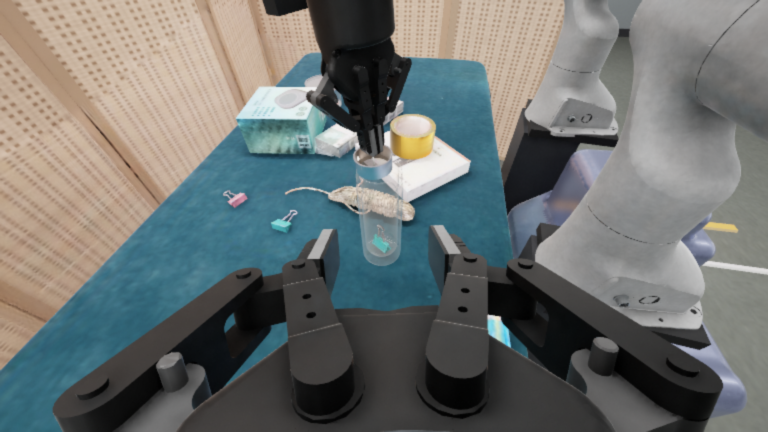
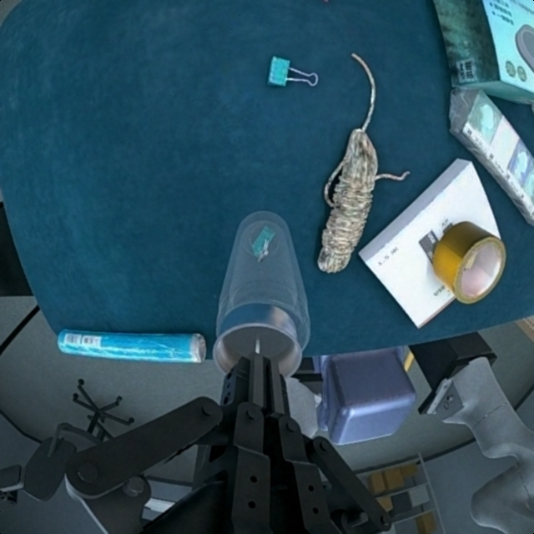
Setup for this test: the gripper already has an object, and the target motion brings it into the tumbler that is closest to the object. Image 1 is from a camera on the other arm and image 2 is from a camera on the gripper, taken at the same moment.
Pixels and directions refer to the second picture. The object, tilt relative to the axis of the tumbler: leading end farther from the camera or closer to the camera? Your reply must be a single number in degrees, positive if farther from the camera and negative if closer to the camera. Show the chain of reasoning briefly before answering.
Leading end at (258, 334)
10 mm back along its center line: (257, 345)
If it were straight, that would be at (257, 345)
The difference has a component of 0.6 px closer to the camera
At about 1.17 px/mm, that's 0.6 / 1.17 = 0.5 mm
Its rear end leans asin(0.5 / 10) = 3° that way, so its leading end points farther from the camera
=> 3

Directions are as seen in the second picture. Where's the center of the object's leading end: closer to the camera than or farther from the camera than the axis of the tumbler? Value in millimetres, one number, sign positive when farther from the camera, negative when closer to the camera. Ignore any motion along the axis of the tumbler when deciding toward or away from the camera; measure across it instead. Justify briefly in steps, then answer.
The second picture: leading end at (258, 334), tumbler at (263, 337)
The first picture: leading end at (374, 168), tumbler at (379, 168)
Let g be the gap along the axis, d the offset away from the second picture's camera, and s the offset to the right in the second picture
s ≈ -3.2 mm
In the second picture it looks -2.0 mm out along the axis: 0.69 g + 0.73 d + 0.01 s = -2.0
In the first picture it looks 1.1 mm out along the axis: 0.79 g - 0.16 d + 0.6 s = 1.1
Solving: g = 2.8 mm, d = -5.3 mm
=> -5.3

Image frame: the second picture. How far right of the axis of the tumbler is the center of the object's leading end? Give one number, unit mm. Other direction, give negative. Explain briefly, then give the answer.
Leading end at (258, 334), tumbler at (263, 337)
Gap along the axis ≈ 2.8 mm
Pushed straight in, it lands at (258, 331)
Its miss has a component of 5.1 px left
Scale that way ≈ 1.56 px/mm
Offset = 5.1 / 1.56 = 3.3 mm
=> -3.3
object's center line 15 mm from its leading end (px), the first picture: (373, 158)
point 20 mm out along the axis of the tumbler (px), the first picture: (378, 156)
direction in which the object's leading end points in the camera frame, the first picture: [0.07, 0.68, 0.73]
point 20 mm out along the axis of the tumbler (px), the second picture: (263, 360)
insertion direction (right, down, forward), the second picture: [-0.01, -0.46, 0.89]
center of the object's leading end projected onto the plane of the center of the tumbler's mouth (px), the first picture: (374, 169)
